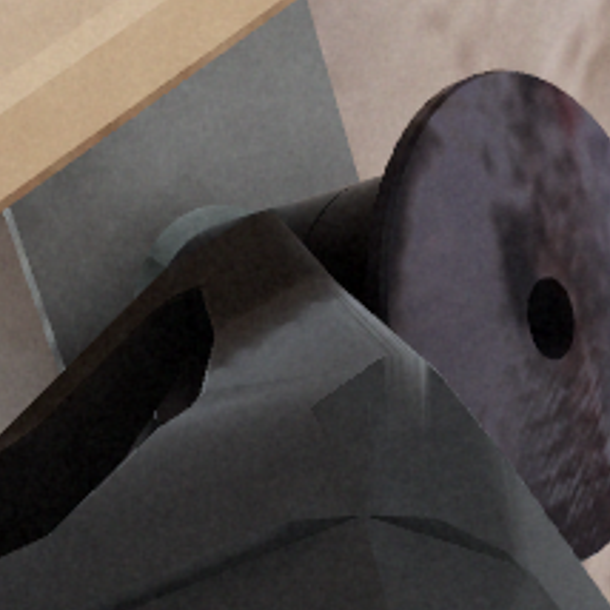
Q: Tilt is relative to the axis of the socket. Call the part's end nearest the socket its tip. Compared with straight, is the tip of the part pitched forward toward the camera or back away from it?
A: The tip is pitched back away from the camera.
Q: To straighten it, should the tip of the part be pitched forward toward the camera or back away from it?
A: The tip should be pitched forward toward the camera.
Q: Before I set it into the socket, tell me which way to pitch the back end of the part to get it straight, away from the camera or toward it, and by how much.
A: Away from the camera by 3.8°
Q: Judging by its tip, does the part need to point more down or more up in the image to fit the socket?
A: down
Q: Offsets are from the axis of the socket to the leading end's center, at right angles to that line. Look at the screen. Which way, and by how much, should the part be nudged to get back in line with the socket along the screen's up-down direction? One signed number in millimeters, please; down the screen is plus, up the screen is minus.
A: -2.4 mm
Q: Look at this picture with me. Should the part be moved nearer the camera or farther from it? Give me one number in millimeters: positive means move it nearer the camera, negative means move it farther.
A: -5.6 mm
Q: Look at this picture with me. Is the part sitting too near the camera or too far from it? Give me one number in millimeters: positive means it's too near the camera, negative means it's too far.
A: +5.6 mm
